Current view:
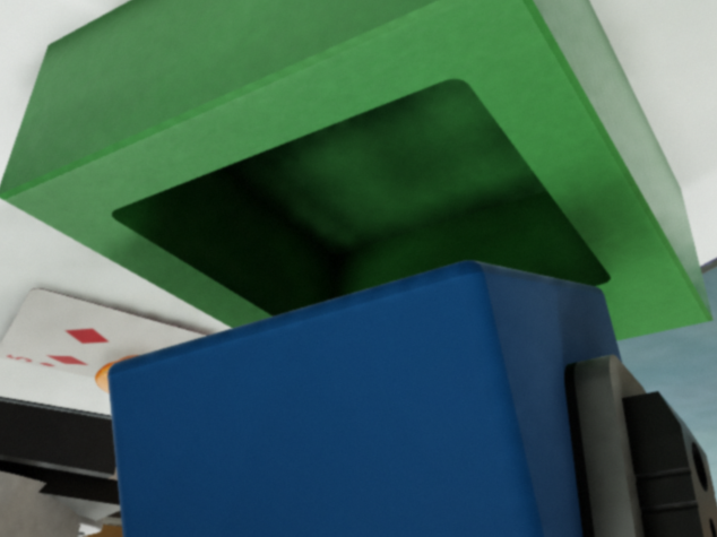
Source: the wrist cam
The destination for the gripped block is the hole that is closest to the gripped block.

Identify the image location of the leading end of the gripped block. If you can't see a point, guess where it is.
[378, 320]

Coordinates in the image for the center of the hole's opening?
[377, 249]

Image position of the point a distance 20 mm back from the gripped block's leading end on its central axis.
[401, 440]

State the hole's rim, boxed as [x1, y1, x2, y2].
[105, 74, 614, 351]

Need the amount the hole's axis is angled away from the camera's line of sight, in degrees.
59

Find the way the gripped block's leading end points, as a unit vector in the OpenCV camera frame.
[-0.19, -0.95, 0.26]

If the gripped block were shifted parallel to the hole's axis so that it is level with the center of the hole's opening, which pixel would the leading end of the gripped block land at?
[379, 246]

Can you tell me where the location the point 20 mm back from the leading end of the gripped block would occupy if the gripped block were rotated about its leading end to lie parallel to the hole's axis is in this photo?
[376, 437]

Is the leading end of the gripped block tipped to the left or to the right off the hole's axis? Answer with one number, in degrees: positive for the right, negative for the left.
-12

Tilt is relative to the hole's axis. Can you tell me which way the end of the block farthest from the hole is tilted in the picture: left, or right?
Right

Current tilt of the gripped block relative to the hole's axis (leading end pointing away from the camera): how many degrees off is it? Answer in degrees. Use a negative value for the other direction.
-18

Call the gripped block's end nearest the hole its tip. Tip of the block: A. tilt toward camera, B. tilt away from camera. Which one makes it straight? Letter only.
B

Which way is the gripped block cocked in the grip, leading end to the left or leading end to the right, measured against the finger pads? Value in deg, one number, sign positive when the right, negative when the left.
0

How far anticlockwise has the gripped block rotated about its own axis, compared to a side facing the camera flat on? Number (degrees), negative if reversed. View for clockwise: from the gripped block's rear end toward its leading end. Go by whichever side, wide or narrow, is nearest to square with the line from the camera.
29

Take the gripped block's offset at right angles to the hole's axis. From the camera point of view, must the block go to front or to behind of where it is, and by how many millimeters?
To behind, 1.3 mm

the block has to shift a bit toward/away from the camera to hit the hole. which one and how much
away, 1.3 mm

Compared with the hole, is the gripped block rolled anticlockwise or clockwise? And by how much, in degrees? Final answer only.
1° anticlockwise

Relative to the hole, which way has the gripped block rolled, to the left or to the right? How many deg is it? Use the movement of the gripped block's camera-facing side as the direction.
1° left
